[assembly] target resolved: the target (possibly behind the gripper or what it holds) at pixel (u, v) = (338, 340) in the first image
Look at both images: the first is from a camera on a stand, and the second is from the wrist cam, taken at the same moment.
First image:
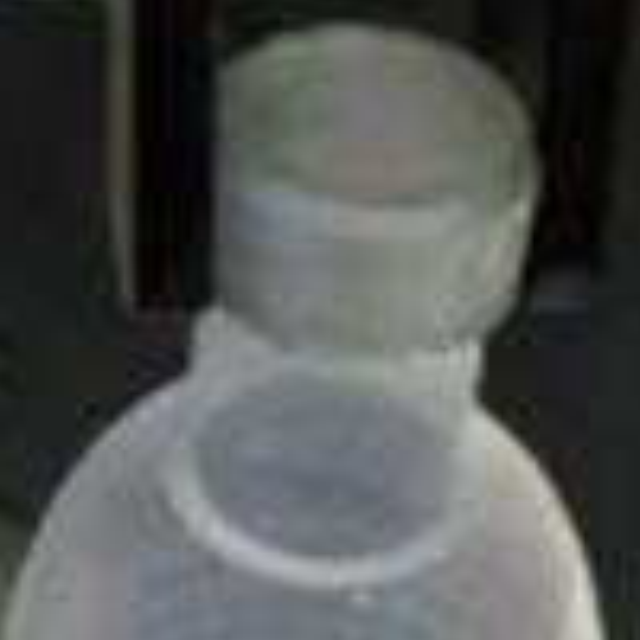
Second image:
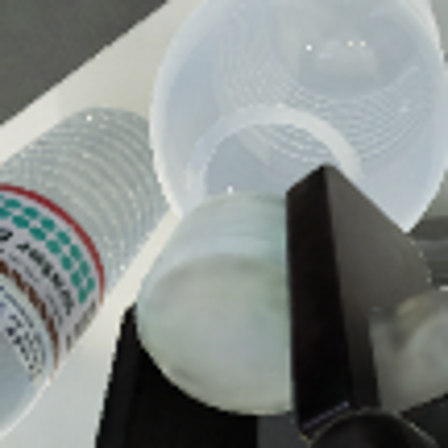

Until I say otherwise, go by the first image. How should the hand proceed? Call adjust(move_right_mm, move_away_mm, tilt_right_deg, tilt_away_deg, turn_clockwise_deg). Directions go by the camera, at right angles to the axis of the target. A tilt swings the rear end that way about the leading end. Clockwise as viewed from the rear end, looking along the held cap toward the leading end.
adjust(-0.7, -3.8, 0, -1, 0)
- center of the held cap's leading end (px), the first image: (356, 250)
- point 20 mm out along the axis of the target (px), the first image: (358, 151)
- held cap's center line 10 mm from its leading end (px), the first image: (367, 155)
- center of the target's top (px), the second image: (259, 232)
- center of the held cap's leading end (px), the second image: (259, 278)
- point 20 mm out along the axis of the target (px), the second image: (228, 308)
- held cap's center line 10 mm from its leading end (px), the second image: (244, 319)
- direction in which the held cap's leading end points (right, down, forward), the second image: [0.15, -0.48, 0.86]
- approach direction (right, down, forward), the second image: [0.15, -0.47, 0.87]
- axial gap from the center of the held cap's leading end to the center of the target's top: 7 mm
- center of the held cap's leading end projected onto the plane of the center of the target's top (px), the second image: (267, 254)
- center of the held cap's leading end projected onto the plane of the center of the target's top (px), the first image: (349, 310)

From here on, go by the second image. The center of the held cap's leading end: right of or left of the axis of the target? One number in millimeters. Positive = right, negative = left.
2

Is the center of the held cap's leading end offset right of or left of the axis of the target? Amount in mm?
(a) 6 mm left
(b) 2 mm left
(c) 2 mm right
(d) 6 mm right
c
